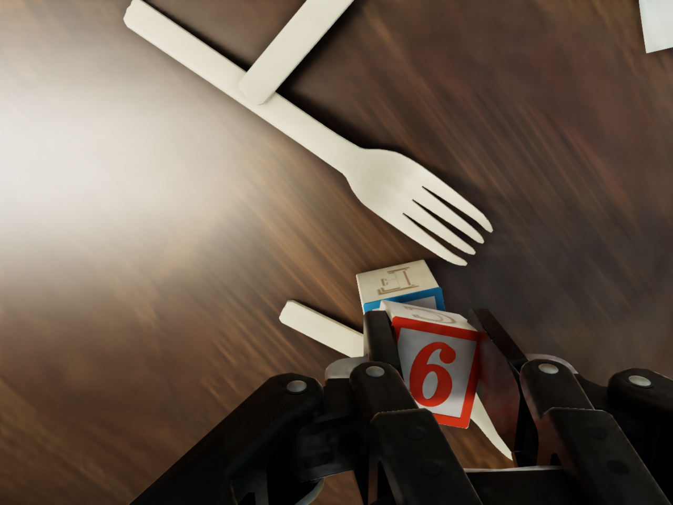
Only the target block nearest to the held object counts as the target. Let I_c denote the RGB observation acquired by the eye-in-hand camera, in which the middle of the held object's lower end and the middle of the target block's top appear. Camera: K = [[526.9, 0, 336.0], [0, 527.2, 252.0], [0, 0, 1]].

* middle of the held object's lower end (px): (412, 347)
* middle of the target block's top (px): (407, 330)
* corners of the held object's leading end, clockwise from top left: (381, 298), (460, 314), (443, 394), (364, 380)
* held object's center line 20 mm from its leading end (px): (422, 363)
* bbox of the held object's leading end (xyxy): [364, 298, 460, 394]
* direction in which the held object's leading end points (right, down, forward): [-0.02, -0.07, 1.00]
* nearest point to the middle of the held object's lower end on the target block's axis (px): (411, 340)
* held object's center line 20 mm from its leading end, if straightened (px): (422, 377)
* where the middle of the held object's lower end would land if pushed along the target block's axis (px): (409, 337)
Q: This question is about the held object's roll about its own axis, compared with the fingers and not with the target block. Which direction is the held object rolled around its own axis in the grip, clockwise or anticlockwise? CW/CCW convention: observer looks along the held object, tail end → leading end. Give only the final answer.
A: clockwise
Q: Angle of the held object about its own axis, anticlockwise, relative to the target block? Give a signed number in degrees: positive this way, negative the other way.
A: -24
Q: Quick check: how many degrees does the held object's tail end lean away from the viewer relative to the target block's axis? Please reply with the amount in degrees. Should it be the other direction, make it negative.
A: -13
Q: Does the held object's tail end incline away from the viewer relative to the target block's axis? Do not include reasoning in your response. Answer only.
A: no
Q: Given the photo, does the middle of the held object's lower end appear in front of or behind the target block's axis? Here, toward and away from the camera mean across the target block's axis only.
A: behind
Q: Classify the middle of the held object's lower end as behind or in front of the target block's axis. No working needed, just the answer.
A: behind
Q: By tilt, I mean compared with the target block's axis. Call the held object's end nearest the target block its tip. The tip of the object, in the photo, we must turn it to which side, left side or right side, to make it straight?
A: right
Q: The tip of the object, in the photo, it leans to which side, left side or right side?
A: left
